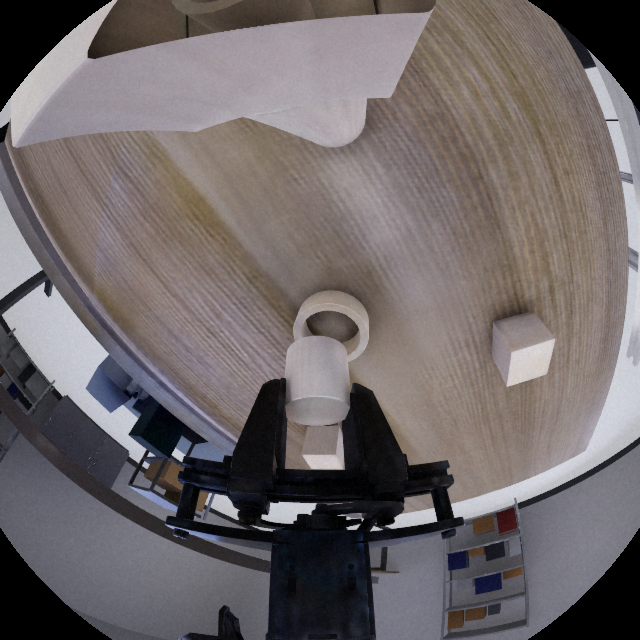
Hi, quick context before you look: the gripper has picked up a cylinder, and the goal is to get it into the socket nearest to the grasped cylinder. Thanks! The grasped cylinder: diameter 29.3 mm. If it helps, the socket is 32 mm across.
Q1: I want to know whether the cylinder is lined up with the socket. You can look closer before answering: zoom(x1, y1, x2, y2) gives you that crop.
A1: zoom(230, 280, 410, 460)
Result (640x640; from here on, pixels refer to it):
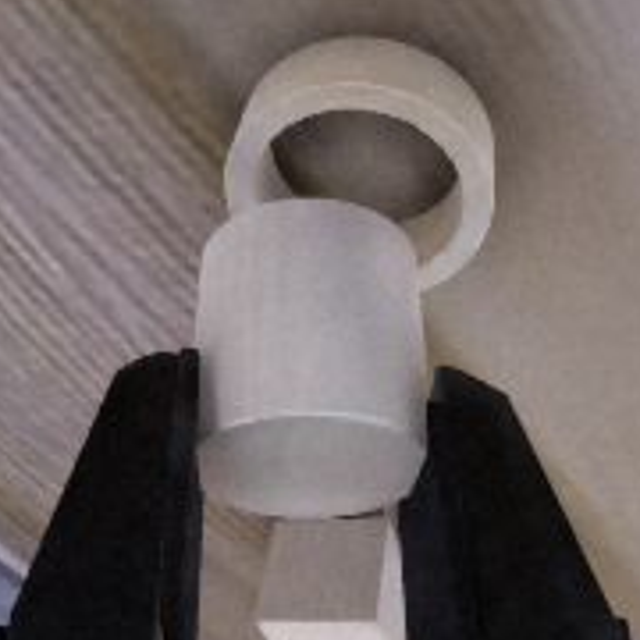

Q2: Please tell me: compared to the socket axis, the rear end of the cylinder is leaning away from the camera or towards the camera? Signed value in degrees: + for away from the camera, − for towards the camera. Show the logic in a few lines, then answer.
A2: If it were straight, the cylinder would be seen about 43° from end-on
It's seen about 52° from end-on
Its rear end leans 52 - 43 = 9° away from the camera, so its leading end points towards the camera
Answer: 9

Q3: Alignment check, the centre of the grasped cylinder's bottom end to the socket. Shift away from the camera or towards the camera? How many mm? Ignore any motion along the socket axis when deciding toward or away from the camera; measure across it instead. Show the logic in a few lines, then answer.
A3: Leading end at (309, 268), socket at (356, 201)
Gap along the axis ≈ 18.6 mm
Pushed straight in, it lands at (328, 187)
Its miss has a component of 7.9 px towards the camera
Scale that way ≈ 5.18 px/mm
Offset = 7.9 / 5.18 = 1.5 mm
Answer: away, 1.5 mm
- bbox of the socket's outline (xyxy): [252, 111, 464, 281]
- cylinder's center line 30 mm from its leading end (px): (309, 467)
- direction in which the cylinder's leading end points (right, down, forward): [-0.01, -0.70, 0.72]
